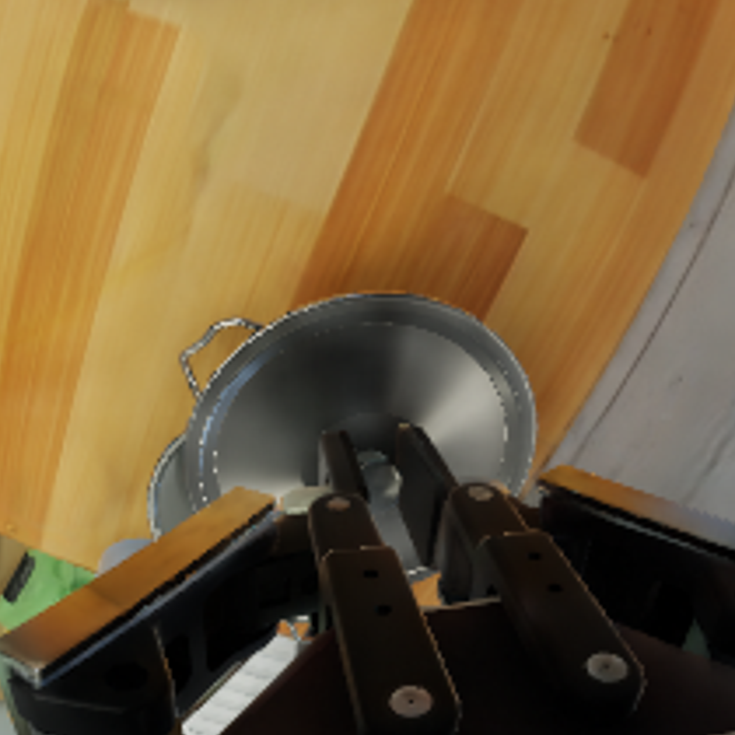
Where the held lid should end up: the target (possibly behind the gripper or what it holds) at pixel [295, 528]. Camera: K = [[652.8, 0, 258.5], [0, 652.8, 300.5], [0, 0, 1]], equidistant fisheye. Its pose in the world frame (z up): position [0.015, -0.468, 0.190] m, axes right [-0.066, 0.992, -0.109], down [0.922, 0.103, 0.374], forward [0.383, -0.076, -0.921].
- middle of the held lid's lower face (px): (365, 461)
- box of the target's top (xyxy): [145, 399, 446, 623]
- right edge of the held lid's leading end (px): (530, 447)
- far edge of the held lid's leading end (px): (356, 589)
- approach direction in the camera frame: [0.11, -0.37, 0.92]
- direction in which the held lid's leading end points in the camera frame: [-0.02, -0.33, 0.94]
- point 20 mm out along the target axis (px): (290, 571)
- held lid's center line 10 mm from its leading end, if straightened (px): (366, 483)
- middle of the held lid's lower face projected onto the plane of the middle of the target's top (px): (363, 435)
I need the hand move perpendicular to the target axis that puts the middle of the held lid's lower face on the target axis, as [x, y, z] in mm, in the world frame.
[38.6, -16.4, 0.0]
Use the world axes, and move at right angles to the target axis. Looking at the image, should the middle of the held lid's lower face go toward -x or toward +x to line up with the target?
+x
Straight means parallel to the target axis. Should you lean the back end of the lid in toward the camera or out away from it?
away
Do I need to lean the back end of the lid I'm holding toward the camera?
No.
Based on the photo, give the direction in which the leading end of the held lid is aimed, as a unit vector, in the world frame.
[0.06, -0.13, -0.99]
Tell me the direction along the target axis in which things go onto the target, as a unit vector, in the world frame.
[0.00, 0.00, -1.00]
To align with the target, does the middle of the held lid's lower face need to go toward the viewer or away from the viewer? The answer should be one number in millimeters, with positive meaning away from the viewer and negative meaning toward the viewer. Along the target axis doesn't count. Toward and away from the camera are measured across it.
36.8
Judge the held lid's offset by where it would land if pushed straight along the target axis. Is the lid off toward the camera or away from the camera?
toward the camera
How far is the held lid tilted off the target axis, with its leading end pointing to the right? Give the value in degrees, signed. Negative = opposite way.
-7.7
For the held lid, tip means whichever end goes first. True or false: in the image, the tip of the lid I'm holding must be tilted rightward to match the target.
True
